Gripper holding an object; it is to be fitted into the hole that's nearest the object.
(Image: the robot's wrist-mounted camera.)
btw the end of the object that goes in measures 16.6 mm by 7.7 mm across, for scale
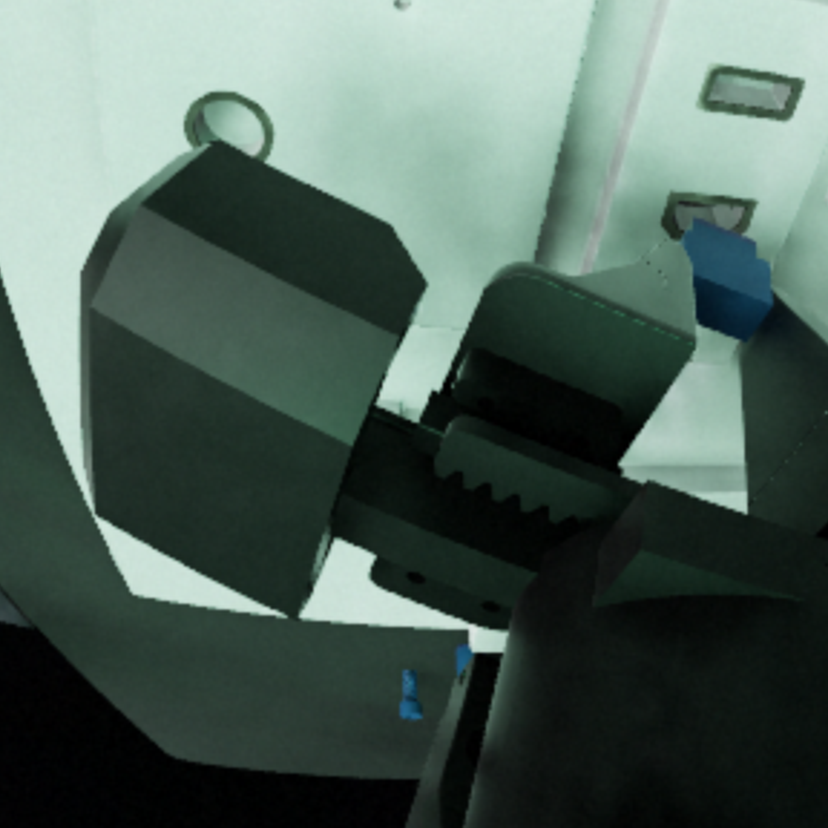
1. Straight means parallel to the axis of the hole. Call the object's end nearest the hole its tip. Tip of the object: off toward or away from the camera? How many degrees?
Away, 12.9°
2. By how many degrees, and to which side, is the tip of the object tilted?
11.1° to the right
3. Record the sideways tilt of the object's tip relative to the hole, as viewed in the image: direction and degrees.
Right, 11.1°
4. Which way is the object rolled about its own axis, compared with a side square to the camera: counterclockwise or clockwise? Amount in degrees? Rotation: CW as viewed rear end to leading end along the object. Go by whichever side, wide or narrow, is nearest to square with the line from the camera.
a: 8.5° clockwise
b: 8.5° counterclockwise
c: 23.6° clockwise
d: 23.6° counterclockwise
c
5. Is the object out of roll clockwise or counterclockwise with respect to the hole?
Clockwise
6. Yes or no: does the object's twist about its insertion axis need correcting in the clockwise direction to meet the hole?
No
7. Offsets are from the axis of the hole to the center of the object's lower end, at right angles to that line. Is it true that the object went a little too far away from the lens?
No
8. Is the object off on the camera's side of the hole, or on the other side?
the camera's side
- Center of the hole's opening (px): [706, 219]
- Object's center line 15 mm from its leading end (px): [717, 276]
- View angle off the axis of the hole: 41.7°
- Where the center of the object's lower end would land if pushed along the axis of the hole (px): [707, 210]
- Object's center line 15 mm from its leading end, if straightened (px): [733, 283]
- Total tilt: 16.9°
